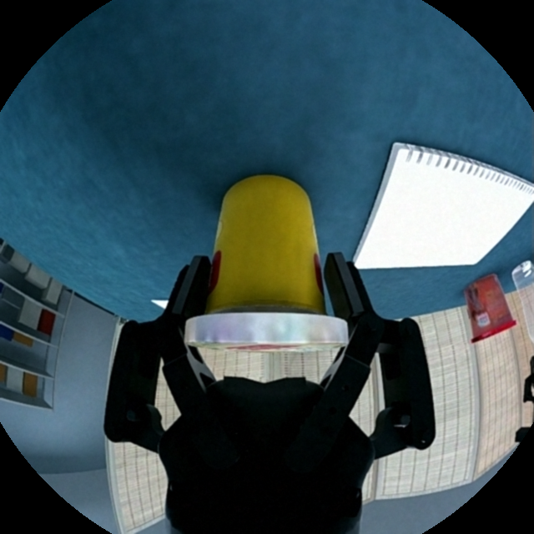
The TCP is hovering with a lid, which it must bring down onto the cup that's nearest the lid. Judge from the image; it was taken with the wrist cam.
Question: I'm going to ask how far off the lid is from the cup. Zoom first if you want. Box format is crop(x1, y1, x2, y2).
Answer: crop(50, 140, 380, 470)
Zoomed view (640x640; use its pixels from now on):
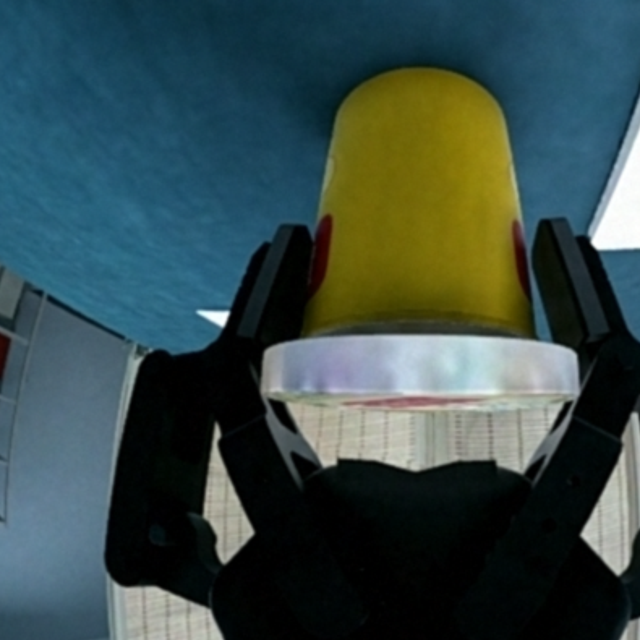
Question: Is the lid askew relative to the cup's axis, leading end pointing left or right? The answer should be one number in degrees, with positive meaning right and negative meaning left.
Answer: 0
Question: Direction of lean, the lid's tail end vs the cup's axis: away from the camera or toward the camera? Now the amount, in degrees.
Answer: away, 5°
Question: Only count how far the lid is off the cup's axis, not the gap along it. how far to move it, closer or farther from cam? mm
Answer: farther, 18.6 mm
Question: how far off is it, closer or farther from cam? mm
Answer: closer, 18.6 mm
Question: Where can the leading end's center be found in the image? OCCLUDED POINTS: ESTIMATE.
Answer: (420, 368)
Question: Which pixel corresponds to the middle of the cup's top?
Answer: (419, 360)
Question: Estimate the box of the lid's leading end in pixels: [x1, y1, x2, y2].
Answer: [264, 334, 576, 384]
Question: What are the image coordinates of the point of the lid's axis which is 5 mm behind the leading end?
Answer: (420, 389)
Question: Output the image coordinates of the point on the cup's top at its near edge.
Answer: (418, 319)
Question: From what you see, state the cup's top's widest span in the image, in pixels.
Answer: 243 px
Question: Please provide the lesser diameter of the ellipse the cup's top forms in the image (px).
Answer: 62 px
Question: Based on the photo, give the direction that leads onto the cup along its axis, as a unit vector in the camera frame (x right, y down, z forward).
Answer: [0.00, -0.87, 0.50]
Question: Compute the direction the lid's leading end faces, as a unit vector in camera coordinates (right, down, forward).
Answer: [0.01, -0.90, 0.43]
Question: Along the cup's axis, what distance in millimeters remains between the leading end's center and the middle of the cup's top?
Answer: 6.7 mm
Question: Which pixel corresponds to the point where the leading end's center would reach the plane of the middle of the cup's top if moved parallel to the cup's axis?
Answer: (420, 341)
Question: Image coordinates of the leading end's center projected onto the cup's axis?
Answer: (418, 383)
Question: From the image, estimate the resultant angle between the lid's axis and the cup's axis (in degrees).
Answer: 5°
